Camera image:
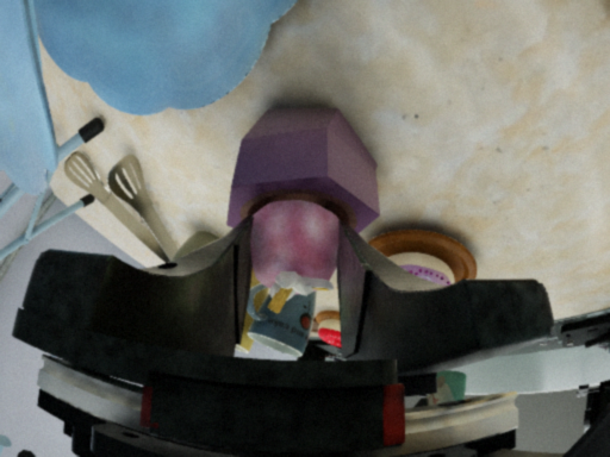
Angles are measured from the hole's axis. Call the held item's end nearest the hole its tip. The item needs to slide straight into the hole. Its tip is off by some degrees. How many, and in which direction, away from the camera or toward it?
12 degrees, away from the camera.

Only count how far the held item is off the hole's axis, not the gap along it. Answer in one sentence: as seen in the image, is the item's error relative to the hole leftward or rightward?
Its error is leftward.

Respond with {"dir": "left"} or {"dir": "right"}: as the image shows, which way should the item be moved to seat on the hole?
{"dir": "right"}

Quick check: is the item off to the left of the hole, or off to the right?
It's off to the left.
